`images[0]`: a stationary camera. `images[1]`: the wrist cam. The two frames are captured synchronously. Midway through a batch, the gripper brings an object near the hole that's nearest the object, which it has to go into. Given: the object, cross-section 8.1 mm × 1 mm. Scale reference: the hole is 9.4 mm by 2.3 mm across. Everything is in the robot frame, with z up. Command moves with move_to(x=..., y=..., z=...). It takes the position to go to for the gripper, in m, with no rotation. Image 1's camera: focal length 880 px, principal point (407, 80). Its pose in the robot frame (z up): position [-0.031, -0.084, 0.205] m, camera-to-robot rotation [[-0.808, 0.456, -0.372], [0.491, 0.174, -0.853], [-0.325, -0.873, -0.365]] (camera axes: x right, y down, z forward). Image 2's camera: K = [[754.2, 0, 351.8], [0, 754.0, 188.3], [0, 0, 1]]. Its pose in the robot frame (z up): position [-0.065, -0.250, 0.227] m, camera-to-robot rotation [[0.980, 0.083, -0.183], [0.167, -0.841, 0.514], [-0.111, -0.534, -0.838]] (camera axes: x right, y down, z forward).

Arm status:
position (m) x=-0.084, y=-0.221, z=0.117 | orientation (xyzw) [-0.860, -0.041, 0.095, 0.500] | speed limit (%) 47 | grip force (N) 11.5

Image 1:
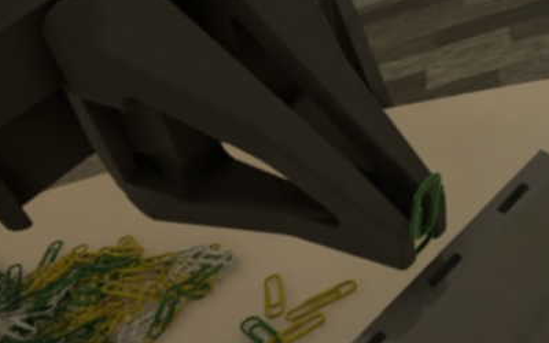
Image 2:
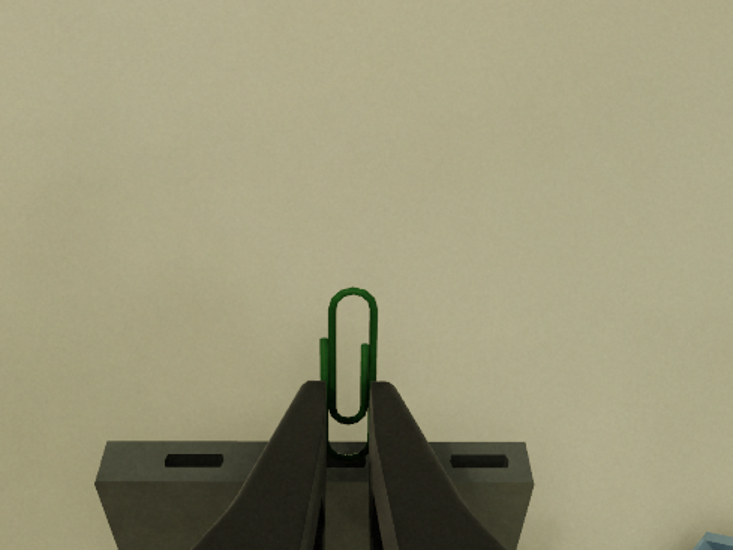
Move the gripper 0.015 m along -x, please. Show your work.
Now at x=-0.084, y=-0.221, z=0.117
Move by x=-0.015, y=0.000, z=0.000
x: -0.084 - 0.015 = -0.099
y: -0.221 + 0.000 = -0.221
z: 0.117 + 0.000 = 0.117
So: move_to(x=-0.099, y=-0.221, z=0.117)
